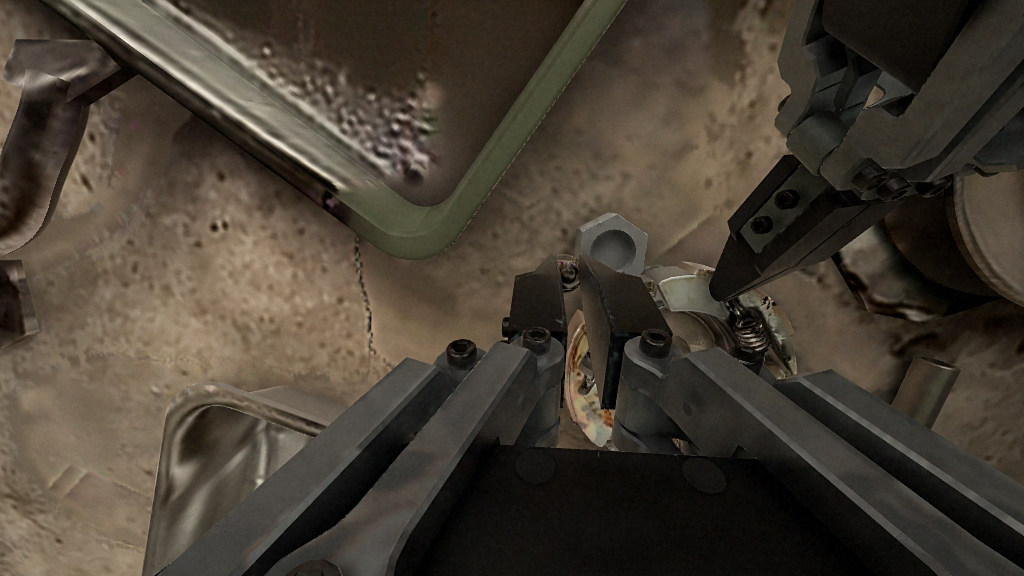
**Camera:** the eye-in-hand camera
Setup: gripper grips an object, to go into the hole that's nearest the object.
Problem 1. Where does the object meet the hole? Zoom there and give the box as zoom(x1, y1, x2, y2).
zoom(430, 160, 640, 370)
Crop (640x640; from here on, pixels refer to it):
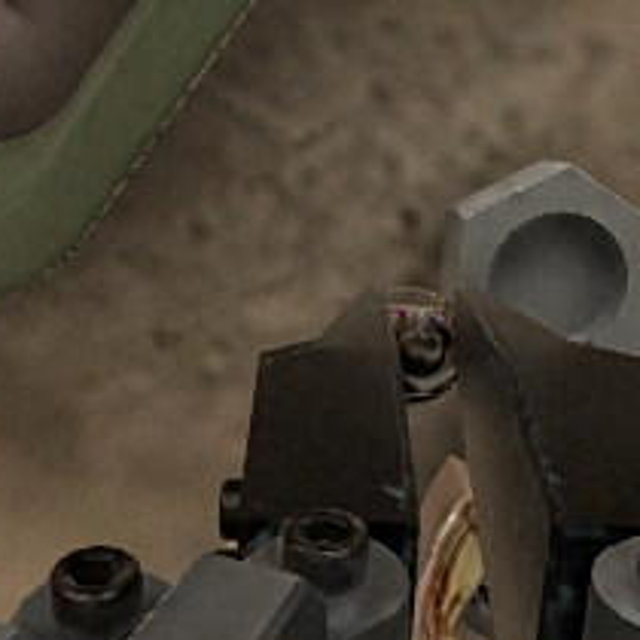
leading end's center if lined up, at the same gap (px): (590, 302)
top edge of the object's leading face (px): (408, 286)
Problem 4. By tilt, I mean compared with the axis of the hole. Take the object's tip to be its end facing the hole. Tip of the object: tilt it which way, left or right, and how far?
4° to the right
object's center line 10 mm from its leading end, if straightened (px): (414, 363)
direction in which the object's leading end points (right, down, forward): [-0.02, -0.12, 0.99]
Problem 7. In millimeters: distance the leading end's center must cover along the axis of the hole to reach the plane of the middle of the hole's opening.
Can't tell exactly from nearly end-on: about 16 to 33 mm. A side view would settle it.
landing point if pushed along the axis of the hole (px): (397, 320)
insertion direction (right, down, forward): [0.06, -0.23, 0.97]
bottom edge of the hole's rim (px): (553, 348)
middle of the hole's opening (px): (557, 281)
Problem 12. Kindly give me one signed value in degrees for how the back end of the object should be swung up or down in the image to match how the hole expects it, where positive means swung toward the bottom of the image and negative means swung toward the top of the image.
+7°
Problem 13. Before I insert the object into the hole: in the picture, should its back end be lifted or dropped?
Dropped
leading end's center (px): (407, 346)
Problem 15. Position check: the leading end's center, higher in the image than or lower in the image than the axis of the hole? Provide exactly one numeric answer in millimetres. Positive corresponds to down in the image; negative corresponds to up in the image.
5.6
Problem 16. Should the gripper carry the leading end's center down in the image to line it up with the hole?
no
